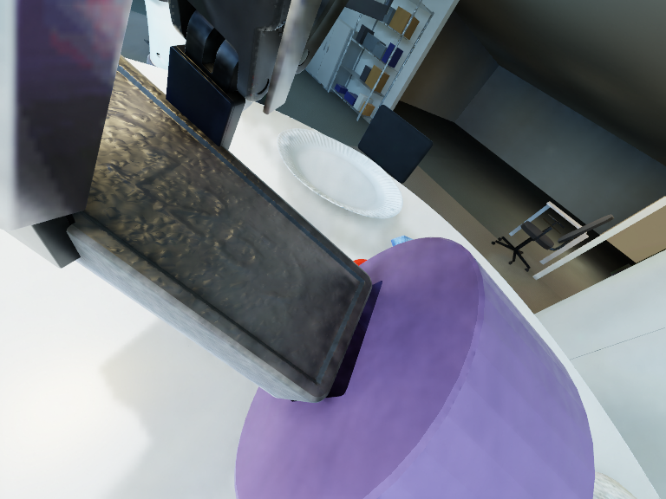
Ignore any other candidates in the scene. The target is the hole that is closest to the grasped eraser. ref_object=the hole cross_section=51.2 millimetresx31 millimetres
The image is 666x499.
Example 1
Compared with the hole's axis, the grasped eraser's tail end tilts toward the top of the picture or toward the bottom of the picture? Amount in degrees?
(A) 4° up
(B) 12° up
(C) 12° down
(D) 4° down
D
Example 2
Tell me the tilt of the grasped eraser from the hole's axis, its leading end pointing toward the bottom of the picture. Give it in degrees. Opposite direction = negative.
-4
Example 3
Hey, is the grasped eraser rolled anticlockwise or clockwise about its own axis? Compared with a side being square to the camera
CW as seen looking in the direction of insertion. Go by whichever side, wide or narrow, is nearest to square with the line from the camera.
Anticlockwise
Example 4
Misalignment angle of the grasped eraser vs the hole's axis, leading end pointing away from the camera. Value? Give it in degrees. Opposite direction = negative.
0
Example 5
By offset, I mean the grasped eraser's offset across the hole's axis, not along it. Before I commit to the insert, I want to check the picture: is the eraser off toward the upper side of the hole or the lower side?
It's off toward the lower side in the picture.
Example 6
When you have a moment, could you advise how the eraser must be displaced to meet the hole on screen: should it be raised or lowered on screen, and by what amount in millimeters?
Raised, 3 mm
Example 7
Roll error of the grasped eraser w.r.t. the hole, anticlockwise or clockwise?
Clockwise
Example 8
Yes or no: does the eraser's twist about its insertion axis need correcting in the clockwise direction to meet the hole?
No
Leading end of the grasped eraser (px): [332, 338]
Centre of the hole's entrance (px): [340, 335]
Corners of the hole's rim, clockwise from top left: [337, 301], [383, 279], [344, 395], [288, 402]
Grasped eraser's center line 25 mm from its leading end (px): [282, 299]
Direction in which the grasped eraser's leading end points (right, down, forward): [0.74, 0.65, 0.19]
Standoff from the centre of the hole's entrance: 2 mm
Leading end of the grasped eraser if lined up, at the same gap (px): [336, 331]
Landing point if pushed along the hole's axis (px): [336, 342]
